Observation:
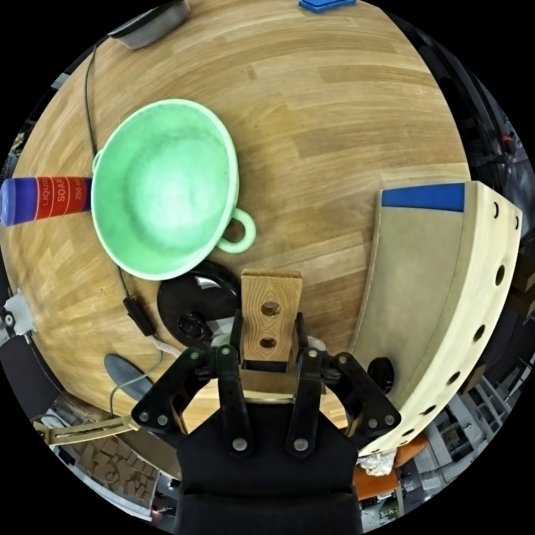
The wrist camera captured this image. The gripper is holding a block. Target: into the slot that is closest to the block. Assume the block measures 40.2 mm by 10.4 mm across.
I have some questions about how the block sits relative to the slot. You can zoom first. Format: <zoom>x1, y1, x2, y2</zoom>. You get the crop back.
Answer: <zoom>140, 210, 370, 440</zoom>
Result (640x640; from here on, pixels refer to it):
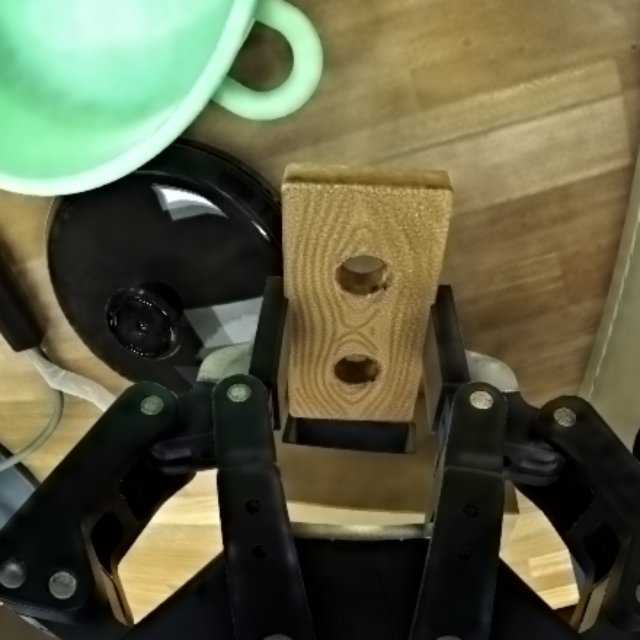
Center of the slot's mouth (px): (350, 433)
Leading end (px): (351, 408)
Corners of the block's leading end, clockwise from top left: (292, 394), (409, 398), (411, 422), (289, 418)
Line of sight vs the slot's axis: 44.0°
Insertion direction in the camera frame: [-0.05, 0.95, 0.29]
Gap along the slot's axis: 30.4 mm
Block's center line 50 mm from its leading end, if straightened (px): (359, 282)
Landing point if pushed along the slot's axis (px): (347, 466)
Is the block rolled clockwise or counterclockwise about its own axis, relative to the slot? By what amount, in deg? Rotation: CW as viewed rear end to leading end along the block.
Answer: Counterclockwise, 4.7°
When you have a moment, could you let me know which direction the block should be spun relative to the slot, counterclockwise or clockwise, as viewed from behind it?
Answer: Clockwise
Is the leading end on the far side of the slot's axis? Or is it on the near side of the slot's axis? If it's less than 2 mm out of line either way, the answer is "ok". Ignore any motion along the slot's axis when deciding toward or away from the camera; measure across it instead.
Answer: Near side
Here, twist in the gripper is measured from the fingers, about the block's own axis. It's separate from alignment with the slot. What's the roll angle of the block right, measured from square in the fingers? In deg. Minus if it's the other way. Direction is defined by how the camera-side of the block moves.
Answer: 0.1
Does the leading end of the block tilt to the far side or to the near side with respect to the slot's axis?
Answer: Far side
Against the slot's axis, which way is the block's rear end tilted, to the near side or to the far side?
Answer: Near side
